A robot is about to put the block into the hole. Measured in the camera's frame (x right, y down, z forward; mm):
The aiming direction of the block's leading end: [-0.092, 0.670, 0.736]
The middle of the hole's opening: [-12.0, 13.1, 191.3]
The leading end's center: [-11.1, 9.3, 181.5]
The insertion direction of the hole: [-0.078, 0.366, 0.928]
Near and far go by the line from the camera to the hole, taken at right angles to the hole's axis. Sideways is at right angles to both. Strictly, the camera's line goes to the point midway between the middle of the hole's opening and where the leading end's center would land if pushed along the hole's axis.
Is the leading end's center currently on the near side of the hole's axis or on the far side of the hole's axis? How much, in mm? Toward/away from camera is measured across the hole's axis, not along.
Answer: 0.1 mm to the near side
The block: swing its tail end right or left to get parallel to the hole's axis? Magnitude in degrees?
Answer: 0°
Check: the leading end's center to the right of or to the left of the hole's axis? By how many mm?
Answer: 0.1 mm right
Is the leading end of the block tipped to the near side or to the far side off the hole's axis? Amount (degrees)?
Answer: 21° to the near side
